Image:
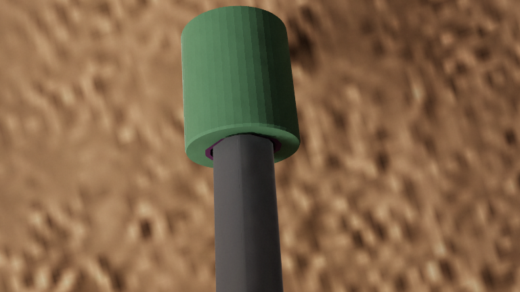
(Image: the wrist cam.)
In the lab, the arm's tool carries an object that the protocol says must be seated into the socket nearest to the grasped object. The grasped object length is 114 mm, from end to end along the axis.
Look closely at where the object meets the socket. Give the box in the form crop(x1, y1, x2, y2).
crop(120, 52, 360, 292)
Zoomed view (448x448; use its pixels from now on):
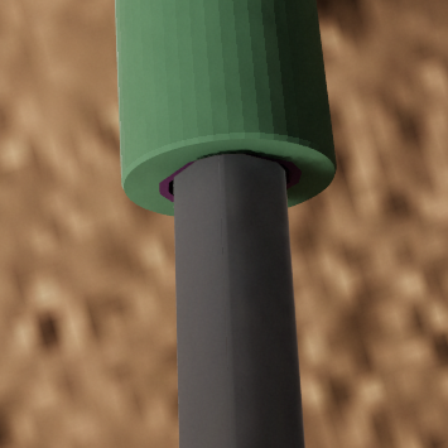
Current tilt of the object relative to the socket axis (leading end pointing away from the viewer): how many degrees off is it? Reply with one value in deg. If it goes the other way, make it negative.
3
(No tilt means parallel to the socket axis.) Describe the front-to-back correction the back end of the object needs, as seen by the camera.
Leaning away from the camera
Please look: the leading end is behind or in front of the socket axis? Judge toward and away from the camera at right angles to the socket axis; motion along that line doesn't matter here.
in front
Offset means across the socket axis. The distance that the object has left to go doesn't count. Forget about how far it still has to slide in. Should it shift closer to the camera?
No
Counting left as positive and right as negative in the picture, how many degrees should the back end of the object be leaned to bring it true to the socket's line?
-2°
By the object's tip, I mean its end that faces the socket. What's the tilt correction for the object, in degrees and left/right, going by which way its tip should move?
2° left
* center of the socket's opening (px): (230, 182)
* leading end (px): (229, 179)
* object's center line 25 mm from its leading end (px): (239, 405)
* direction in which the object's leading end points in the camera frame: [-0.06, -0.91, 0.42]
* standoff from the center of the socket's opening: 0.8 mm
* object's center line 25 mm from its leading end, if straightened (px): (247, 407)
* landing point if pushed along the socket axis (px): (228, 172)
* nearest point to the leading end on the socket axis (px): (230, 189)
